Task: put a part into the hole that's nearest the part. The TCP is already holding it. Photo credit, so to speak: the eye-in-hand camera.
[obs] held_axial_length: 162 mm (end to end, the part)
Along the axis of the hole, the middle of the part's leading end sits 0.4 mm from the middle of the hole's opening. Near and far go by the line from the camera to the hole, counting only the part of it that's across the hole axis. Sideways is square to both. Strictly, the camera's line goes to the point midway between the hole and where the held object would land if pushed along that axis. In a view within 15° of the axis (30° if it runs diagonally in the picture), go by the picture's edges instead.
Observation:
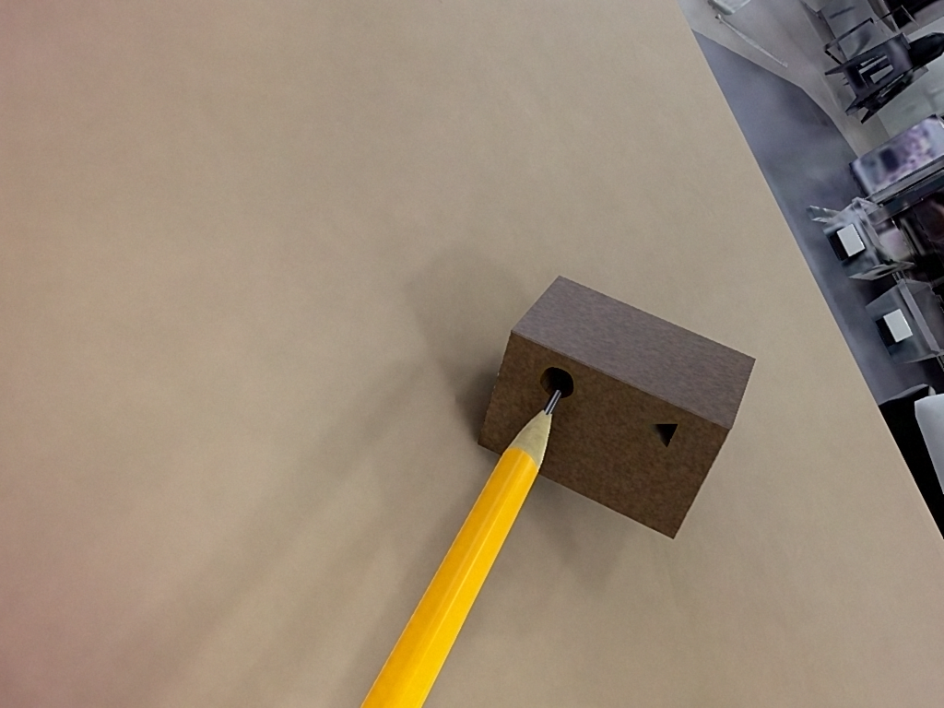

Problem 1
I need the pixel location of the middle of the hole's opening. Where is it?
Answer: [557, 383]

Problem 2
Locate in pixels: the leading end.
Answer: [558, 391]

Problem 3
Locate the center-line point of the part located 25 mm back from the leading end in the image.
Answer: [520, 462]

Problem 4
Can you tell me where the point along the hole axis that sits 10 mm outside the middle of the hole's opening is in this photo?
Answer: [539, 407]

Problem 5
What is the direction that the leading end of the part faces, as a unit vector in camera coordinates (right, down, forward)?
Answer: [0.36, -0.49, 0.80]

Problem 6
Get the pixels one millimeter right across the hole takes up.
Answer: 4.9

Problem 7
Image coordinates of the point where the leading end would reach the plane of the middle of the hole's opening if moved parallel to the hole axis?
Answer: [559, 390]

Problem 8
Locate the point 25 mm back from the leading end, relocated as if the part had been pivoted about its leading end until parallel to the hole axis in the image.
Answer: [512, 457]

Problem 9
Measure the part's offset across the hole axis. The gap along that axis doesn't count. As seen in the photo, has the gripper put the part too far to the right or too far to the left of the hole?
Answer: It has put it too far to the right.

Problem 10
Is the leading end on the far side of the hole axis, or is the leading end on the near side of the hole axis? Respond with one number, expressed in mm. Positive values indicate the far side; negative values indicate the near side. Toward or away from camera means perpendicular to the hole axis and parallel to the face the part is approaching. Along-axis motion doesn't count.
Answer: 1.1

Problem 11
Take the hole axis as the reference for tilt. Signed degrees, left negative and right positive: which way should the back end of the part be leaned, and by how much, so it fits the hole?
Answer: -4°

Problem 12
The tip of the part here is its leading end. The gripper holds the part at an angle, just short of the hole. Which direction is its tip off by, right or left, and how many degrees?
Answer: Left, 4 degrees
